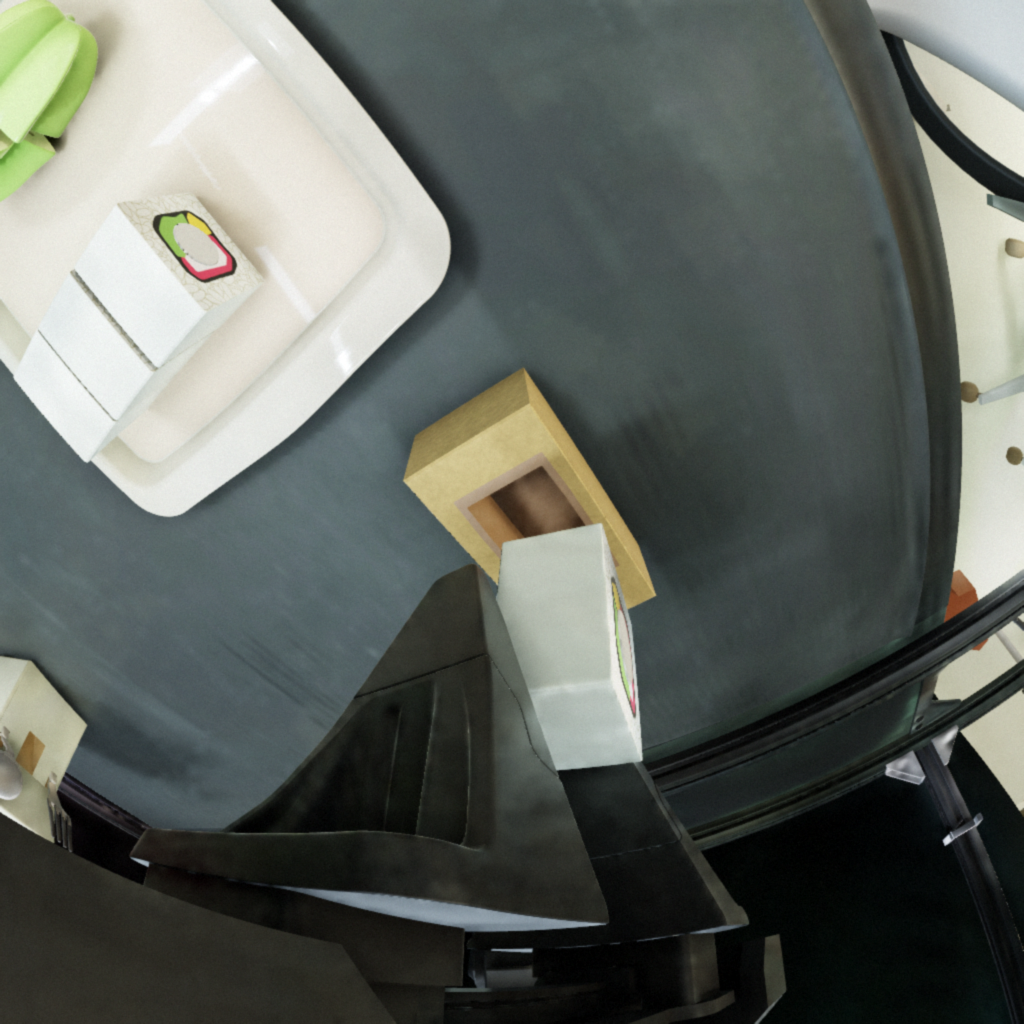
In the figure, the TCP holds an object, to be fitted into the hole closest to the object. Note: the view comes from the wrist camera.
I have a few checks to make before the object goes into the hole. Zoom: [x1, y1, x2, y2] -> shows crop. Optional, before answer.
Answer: [260, 290, 760, 790]
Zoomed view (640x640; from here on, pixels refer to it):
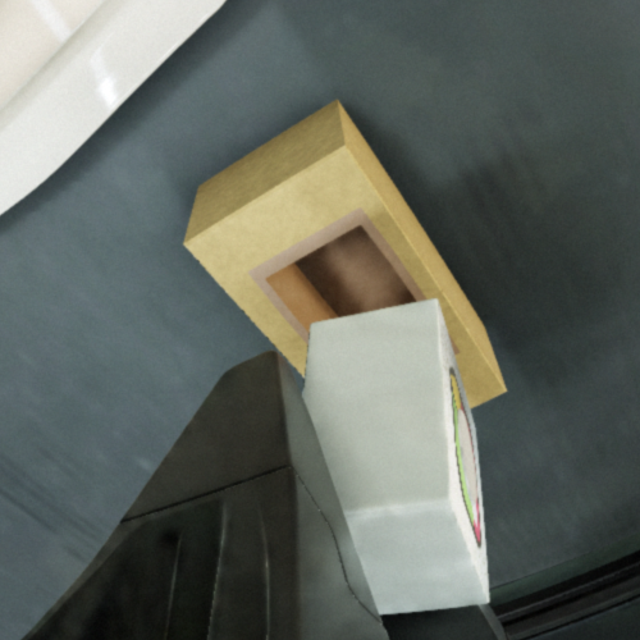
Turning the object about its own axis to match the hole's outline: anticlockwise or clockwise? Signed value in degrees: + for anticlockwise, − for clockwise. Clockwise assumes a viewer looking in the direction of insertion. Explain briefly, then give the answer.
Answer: Across its leading end, its midline runs from [344, 389] to [458, 369]
Matched to the hole, that would run from [350, 397] to [454, 360]
So it's rolled about 14° clockwise
Final answer: +14
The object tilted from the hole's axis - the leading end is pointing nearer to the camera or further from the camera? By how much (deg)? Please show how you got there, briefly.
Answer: If it were straight, the object would be seen about 44° from end-on
It's seen about 50° from end-on
Its rear end leans 50 - 44 = 6° further from the camera, so its leading end points nearer to the camera
Final answer: 6° nearer
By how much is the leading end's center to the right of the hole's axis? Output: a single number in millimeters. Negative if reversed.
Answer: +6.0
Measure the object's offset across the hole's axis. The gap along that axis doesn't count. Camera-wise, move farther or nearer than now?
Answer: Farther
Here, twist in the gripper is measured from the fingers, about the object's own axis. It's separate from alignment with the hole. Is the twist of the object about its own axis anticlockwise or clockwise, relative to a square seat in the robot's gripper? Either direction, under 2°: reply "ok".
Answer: clockwise
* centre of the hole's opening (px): [360, 315]
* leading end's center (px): [400, 379]
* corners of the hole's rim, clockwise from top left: [263, 279], [362, 223], [448, 346], [358, 390]
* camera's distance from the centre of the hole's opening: 15.3 cm
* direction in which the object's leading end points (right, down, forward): [0.06, -0.67, 0.74]
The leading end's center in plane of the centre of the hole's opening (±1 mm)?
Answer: no
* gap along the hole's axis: 33.6 mm
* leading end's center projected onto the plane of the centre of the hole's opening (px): [381, 275]
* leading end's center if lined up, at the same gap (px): [374, 422]
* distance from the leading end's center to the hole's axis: 11.7 mm
